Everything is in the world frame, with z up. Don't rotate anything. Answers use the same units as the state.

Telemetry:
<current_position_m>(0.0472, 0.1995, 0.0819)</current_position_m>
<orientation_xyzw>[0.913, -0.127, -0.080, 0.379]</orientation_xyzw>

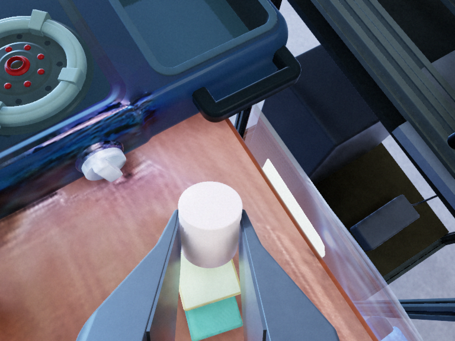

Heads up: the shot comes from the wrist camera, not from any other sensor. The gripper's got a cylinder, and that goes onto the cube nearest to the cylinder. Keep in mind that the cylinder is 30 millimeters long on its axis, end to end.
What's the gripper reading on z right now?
0.0819 m
